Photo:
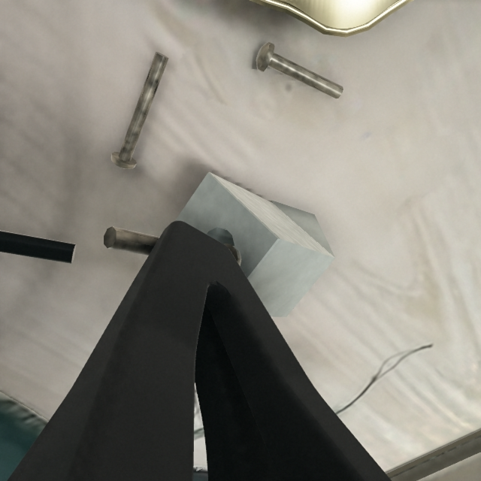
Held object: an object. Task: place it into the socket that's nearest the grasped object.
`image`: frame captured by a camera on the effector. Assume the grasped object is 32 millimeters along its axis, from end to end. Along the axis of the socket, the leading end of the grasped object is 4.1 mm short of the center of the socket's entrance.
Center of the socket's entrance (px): (216,247)
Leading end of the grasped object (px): (231,261)
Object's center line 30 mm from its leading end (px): (122,239)
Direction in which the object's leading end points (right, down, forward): [0.61, 0.17, 0.77]
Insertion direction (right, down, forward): [0.56, 0.16, 0.81]
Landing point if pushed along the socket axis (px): (241,263)
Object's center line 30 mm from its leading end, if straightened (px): (129,240)

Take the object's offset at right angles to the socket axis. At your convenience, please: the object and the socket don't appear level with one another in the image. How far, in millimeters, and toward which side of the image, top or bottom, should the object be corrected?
Toward the top, 2.4 mm

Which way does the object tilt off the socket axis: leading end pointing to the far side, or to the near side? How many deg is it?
Near side, 4 degrees

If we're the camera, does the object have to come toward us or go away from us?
away from us

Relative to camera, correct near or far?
Far
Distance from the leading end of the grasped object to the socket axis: 8.7 mm
